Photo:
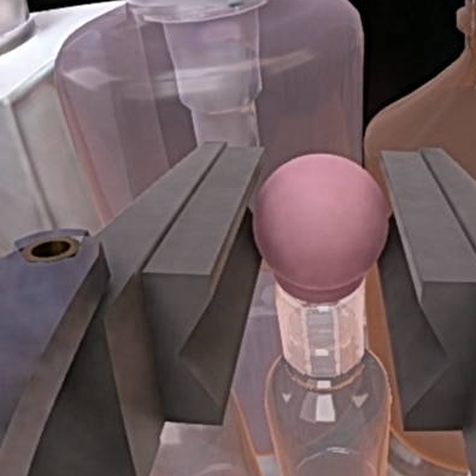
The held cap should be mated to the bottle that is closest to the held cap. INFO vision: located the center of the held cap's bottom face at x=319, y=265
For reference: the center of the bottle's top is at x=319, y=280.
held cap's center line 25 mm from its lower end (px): x=322, y=174
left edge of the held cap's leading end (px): x=272, y=267
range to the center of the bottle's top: 11.8 cm
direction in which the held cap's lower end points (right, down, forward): [-0.03, 0.66, 0.75]
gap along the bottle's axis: 2 mm
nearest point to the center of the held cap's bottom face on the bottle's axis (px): x=318, y=273
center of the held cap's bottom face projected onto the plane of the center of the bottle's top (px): x=319, y=273
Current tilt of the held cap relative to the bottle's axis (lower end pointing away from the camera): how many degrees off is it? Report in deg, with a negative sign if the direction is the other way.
10
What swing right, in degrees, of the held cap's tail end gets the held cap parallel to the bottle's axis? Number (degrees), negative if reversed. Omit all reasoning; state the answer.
-4
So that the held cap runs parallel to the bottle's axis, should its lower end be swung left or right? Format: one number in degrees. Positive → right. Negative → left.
4
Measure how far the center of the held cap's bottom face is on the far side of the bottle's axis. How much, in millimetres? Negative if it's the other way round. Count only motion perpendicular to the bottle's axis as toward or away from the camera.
2
